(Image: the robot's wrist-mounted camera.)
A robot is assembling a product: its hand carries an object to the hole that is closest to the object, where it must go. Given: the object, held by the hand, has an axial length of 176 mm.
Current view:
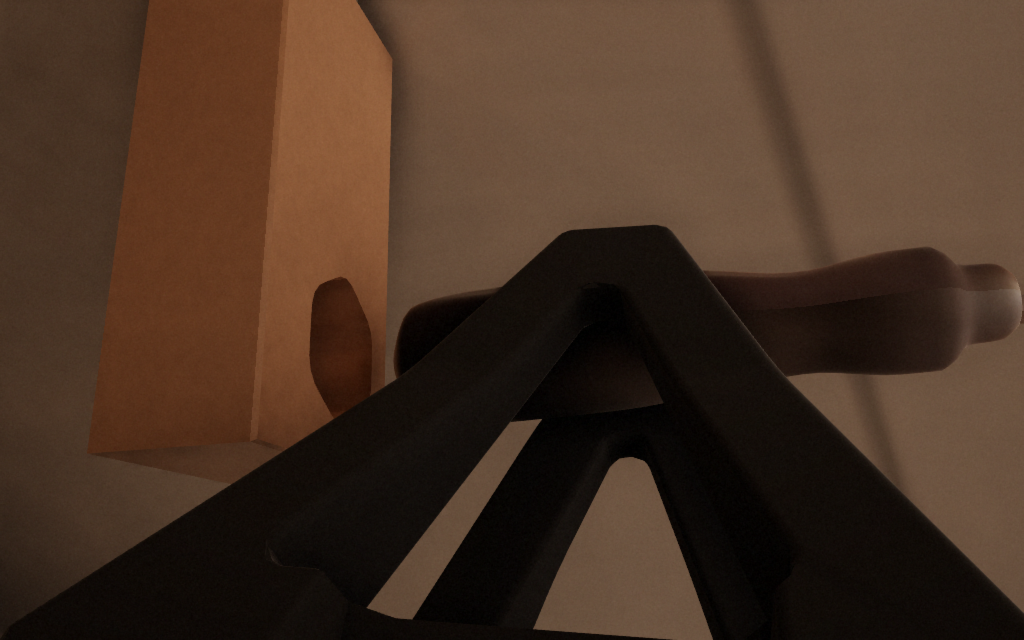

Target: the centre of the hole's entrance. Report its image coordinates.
[343, 350]

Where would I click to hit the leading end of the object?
[401, 366]

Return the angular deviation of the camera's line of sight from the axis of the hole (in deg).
66°

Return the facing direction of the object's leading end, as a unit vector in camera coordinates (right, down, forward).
[-0.97, 0.12, 0.20]

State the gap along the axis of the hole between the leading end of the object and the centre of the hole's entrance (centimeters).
0.67 cm

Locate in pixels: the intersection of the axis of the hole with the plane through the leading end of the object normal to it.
[390, 345]

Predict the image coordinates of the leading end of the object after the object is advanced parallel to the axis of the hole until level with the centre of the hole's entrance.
[356, 370]

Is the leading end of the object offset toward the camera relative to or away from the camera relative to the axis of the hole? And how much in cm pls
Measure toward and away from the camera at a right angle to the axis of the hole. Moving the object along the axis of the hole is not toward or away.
away, 0.36 cm

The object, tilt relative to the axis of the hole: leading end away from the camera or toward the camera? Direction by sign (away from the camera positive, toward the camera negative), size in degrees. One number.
-1

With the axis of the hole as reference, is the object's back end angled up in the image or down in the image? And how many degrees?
up, 1°

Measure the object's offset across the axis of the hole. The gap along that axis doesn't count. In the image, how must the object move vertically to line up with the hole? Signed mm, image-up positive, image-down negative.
+3.0 mm

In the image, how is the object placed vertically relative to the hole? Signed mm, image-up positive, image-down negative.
-3.0 mm
